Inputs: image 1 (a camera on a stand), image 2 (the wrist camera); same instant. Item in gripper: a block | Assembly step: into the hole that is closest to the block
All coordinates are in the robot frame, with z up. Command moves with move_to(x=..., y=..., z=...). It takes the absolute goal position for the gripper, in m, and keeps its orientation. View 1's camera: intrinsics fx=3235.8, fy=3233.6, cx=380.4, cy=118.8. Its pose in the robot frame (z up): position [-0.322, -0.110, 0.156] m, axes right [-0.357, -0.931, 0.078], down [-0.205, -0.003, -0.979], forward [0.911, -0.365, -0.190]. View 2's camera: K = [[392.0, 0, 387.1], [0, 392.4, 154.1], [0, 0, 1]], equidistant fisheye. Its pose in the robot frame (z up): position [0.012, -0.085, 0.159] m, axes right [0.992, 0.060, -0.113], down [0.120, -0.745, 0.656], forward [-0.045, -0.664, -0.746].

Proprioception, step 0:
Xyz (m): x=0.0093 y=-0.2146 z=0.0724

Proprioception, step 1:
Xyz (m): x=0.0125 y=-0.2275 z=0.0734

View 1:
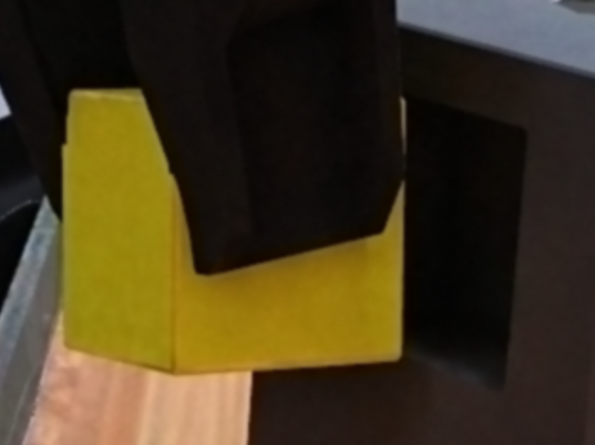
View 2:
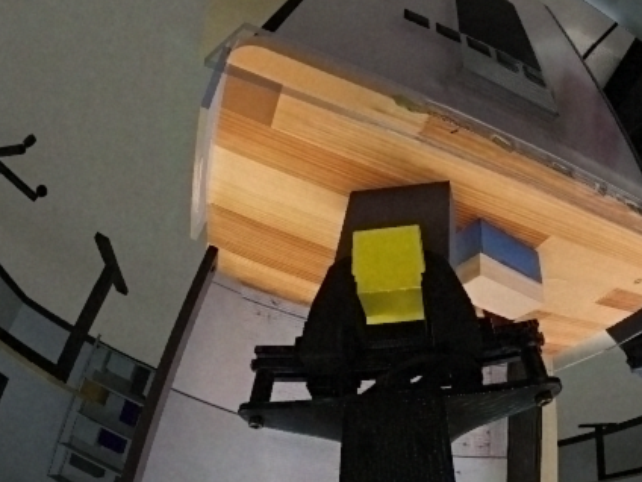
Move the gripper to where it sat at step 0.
move_to(x=0.0093, y=-0.2146, z=0.0724)
